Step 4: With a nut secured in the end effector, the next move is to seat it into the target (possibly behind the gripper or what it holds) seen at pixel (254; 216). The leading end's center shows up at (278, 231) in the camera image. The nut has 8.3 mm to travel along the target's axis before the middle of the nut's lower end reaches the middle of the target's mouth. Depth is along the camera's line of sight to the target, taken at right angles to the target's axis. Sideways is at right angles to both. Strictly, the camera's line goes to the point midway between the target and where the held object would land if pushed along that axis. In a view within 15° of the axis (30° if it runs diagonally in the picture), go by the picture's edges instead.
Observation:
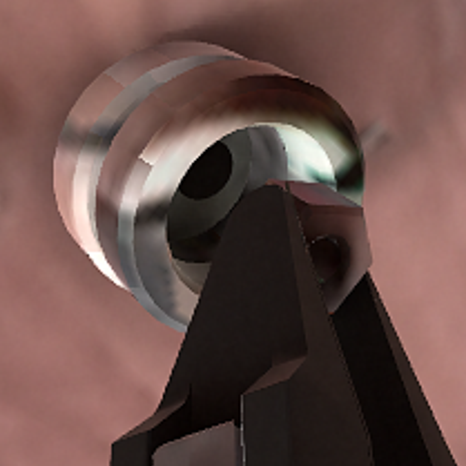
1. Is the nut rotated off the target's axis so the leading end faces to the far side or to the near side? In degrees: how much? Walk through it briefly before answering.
Leading end at (278, 231)
10 mm back along its center line: (324, 263)
If it were straight, that would be at (323, 264)
The difference has a component of 0.3 px to the far side
At about 6.38 px/mm, that's 0.3 / 6.38 = 0.0 mm
Its rear end leans asin(0.0 / 10) = 0° that way
Answer: 0°

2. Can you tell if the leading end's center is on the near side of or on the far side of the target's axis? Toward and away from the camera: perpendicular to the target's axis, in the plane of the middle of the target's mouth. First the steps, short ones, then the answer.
Leading end at (278, 231), target at (254, 216)
Gap along the axis ≈ 8.3 mm
Pushed straight in, it lands at (246, 206)
Its miss has a component of 11.7 px to the near side
Scale that way ≈ 5.99 px/mm
Offset = 11.7 / 5.99 = 2.0 mm
Answer: Near side

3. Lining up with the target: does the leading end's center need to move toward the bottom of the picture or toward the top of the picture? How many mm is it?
Down, 0.4 mm

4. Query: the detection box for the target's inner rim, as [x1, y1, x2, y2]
[167, 125, 333, 301]

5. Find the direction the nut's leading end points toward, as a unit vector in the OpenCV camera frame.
[-0.45, -0.34, 0.83]
